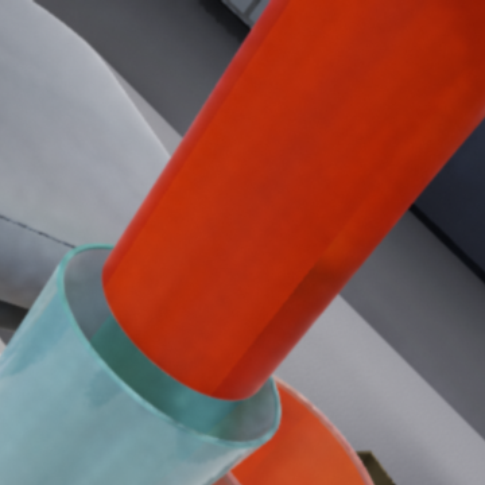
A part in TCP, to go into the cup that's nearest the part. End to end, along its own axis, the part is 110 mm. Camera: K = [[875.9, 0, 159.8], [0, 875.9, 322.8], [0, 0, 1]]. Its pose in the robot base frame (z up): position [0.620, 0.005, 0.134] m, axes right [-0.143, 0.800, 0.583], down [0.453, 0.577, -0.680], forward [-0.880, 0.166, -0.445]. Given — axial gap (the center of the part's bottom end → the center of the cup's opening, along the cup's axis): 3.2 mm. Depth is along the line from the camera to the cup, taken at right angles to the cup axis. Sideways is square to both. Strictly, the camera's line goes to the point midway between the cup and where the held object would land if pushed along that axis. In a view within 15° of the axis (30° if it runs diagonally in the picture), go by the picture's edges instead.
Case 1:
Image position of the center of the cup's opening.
[175, 338]
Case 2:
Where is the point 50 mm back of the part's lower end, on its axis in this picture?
[386, 94]
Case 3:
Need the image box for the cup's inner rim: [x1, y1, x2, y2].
[63, 247, 276, 441]
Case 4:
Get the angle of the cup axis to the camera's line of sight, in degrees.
63°
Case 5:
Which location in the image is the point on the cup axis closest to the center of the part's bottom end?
[186, 325]
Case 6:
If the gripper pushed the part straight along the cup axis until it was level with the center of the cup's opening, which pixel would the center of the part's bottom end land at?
[169, 338]
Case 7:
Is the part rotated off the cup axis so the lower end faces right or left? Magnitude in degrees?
0°
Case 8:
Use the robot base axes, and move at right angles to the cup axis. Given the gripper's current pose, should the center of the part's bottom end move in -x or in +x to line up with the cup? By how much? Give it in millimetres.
-x, 1.5 mm
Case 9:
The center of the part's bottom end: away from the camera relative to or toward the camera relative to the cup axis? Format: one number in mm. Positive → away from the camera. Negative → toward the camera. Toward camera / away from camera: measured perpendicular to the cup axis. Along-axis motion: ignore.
-1.7
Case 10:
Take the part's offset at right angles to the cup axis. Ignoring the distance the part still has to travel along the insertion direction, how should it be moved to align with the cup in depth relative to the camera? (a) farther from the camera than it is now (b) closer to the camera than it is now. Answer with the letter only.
a
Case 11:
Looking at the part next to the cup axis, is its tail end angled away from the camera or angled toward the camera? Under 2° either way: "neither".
neither
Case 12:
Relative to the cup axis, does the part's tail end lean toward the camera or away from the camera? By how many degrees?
toward, 1°
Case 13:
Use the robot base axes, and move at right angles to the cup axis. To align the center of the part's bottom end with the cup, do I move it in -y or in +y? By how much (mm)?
+y, 1.0 mm
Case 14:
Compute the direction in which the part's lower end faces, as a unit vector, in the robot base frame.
[-0.01, 0.00, -1.00]
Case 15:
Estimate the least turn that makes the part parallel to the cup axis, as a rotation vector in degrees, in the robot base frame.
[0, -1, 0]
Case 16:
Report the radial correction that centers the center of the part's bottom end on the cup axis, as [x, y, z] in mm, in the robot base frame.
[-1.5, 1.0, 0.0]
